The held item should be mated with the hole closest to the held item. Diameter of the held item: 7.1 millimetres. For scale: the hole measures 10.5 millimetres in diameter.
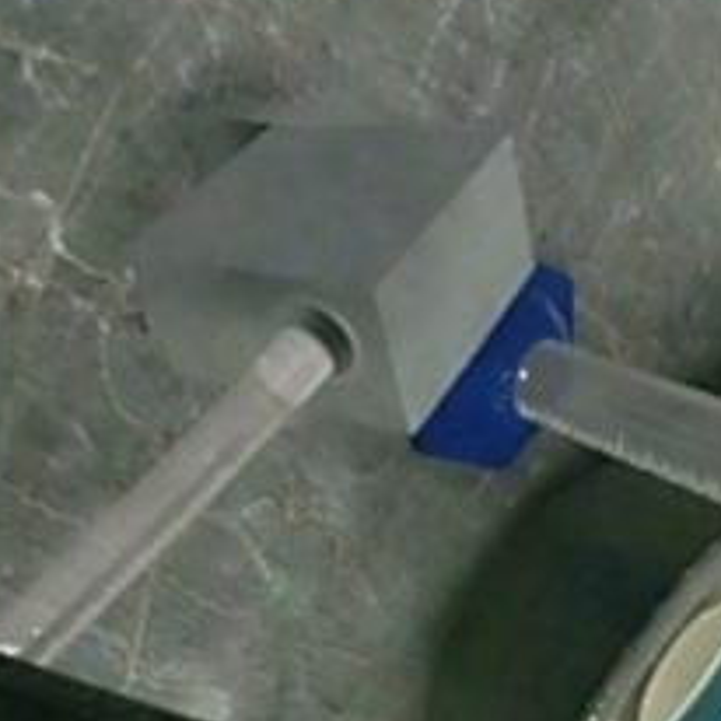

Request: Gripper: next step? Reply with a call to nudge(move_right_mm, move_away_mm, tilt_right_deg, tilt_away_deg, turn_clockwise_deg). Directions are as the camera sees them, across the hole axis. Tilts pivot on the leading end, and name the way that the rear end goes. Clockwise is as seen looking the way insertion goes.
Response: nudge(-0.1, -0.4, 0, -11, 0)
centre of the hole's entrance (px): [316, 340]
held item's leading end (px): [308, 350]
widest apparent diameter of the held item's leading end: 61 px
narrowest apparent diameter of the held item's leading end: 26 px
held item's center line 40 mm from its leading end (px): [61, 604]
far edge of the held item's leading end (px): [299, 360]
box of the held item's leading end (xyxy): [284, 327, 332, 373]
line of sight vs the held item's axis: 65.5°
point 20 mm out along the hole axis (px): [211, 452]
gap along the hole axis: 1.6 mm
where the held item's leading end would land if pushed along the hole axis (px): [315, 342]
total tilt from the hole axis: 11.1°
